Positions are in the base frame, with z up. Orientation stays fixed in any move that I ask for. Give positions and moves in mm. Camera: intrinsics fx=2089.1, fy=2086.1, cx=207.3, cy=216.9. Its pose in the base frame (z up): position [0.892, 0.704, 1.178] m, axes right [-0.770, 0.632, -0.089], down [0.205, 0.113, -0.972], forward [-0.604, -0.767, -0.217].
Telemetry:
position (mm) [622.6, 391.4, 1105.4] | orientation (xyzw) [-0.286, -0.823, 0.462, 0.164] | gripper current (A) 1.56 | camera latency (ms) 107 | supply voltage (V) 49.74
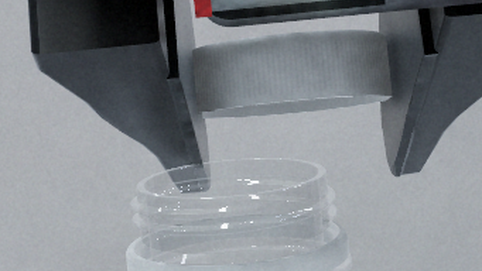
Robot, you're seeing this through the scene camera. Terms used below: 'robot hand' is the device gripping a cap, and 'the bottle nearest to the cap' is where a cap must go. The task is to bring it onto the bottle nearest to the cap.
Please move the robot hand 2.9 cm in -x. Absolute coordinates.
[593.6, 391.4, 1105.4]
